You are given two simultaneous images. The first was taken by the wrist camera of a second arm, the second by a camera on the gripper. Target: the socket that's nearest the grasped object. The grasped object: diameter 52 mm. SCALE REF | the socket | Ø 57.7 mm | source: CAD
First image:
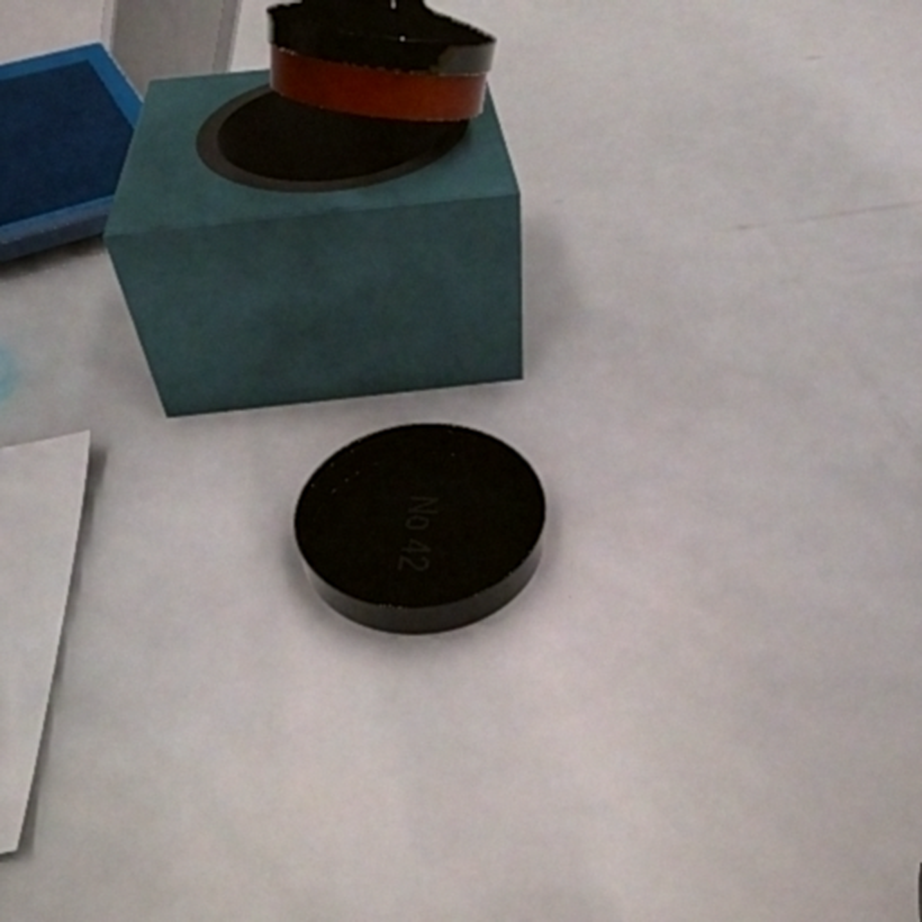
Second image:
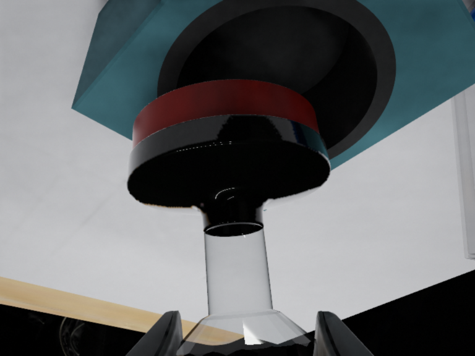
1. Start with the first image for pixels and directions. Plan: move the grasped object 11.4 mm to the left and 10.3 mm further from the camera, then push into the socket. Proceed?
Not yet. Tilt the grasped object's back end 12° to the left and 13° nearer to the camera, pivoting on its leading end. Then make that move, and guide it straight in.
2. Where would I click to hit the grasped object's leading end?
[377, 96]
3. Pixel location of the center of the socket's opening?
[333, 124]
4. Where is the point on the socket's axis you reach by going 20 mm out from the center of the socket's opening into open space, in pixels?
[320, 42]
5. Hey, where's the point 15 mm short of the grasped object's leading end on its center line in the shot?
[383, 26]
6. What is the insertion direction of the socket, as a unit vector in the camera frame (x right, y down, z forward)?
[0.05, 0.72, 0.69]
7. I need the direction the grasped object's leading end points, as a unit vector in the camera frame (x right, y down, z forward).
[-0.13, 0.86, 0.49]
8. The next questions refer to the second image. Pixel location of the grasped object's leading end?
[225, 132]
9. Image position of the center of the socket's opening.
[276, 101]
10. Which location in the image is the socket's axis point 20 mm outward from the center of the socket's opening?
[286, 151]
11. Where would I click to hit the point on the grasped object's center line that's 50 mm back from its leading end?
[241, 325]
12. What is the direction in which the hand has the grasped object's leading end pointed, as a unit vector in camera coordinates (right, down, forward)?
[-0.09, -0.93, 0.36]
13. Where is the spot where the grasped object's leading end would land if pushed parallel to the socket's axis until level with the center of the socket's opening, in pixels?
[223, 107]
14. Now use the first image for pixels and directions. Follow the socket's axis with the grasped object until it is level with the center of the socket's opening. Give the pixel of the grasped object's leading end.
[382, 137]
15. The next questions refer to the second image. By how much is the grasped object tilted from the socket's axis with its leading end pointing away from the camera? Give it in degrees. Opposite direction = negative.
-18
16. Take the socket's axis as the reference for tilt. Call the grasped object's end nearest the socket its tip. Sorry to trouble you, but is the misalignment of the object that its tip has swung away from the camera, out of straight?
No
